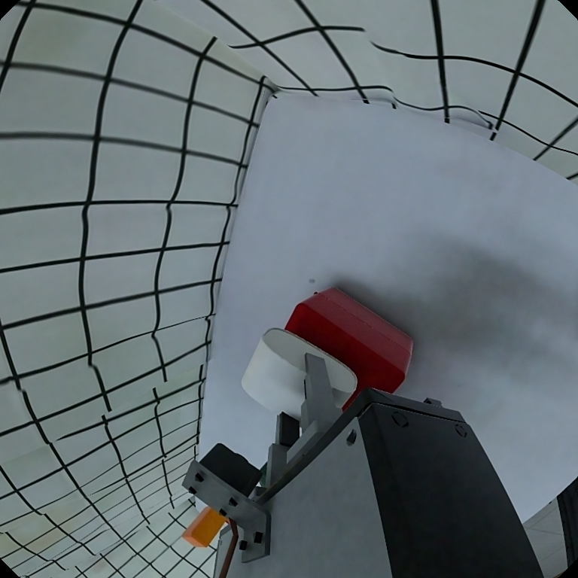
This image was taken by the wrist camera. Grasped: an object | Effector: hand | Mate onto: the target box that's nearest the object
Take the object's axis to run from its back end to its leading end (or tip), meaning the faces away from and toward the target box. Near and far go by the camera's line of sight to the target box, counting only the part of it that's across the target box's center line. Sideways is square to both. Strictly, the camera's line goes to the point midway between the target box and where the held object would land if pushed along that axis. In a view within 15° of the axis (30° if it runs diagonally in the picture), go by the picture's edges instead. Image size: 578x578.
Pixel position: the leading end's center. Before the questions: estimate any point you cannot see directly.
x=305, y=368
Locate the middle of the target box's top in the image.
x=320, y=384
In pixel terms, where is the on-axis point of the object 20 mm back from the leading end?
x=297, y=382
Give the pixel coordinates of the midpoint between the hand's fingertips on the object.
x=300, y=379
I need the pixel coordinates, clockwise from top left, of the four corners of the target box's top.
x=300, y=316, x=392, y=380, x=336, y=440, x=262, y=384
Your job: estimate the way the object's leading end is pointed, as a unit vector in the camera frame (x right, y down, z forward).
[0.32, -0.22, 0.92]
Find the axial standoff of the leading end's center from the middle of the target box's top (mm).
23
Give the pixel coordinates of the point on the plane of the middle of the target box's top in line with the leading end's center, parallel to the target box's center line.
x=317, y=356
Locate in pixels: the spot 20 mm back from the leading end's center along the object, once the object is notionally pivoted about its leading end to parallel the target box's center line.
x=292, y=381
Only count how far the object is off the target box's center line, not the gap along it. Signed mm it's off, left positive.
17 mm
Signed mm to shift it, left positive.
-17 mm
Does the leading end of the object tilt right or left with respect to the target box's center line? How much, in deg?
9° left
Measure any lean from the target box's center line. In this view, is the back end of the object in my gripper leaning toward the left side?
No
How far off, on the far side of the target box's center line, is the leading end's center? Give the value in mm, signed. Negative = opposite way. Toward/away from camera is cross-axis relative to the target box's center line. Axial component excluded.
-19
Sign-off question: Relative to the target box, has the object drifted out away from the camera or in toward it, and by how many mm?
In toward the camera, 19 mm
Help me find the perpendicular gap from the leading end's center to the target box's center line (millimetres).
26
